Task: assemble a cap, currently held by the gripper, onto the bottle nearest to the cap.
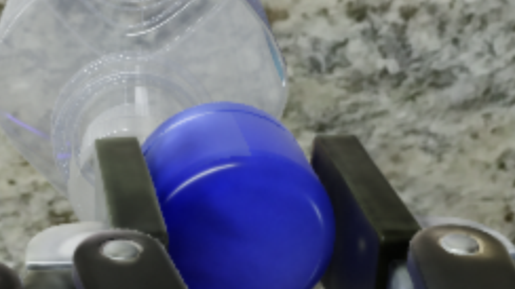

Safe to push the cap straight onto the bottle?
Not yet. Tilt the cap's tail end 6 deg left and 3 deg away from the camera, pivoting on its leading end. Move the cap 14.8 mm left and 7.2 mm away from the camera. Then push it straight on.
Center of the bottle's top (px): x=134, y=188
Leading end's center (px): x=216, y=184
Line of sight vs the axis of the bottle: 28 deg
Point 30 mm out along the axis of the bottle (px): x=134, y=274
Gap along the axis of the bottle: 14.5 mm
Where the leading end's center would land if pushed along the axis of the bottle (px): x=211, y=148
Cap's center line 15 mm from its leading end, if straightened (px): x=223, y=228
